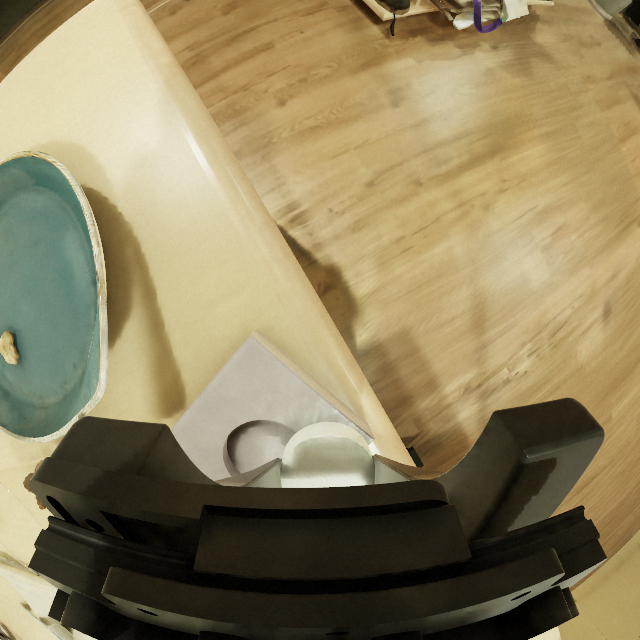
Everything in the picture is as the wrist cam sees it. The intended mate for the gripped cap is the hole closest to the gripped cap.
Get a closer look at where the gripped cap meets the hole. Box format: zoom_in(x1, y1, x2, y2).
zoom_in(160, 310, 490, 640)
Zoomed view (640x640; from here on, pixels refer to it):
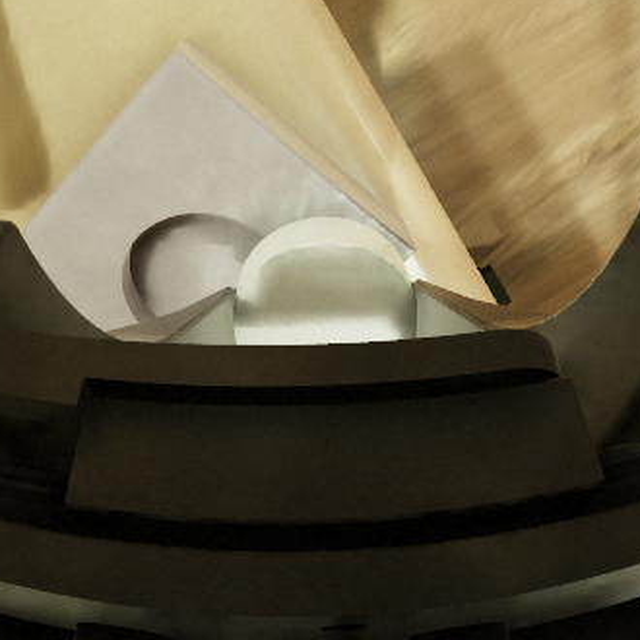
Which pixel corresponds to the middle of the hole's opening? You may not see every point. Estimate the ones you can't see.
[204, 289]
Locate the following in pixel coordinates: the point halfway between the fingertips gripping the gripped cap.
[321, 298]
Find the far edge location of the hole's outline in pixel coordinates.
[204, 355]
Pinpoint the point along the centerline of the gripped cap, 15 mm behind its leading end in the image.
[325, 322]
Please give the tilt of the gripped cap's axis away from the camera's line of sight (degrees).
27°
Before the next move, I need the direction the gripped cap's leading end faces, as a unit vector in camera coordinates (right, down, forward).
[-0.01, -0.03, 1.00]
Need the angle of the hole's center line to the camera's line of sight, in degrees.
32°
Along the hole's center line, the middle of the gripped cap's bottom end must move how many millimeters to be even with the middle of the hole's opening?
8.3 mm
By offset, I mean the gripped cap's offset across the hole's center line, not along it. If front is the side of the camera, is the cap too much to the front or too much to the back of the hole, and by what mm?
Too much to the front, 5.5 mm.
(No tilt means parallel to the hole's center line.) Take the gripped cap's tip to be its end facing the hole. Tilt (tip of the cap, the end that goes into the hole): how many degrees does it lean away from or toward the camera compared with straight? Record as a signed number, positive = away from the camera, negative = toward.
4°
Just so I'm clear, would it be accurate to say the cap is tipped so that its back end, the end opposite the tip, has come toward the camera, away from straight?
Yes
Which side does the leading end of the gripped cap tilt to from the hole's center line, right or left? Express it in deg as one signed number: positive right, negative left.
2
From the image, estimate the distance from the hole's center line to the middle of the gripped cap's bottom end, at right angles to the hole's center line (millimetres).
32.0 mm
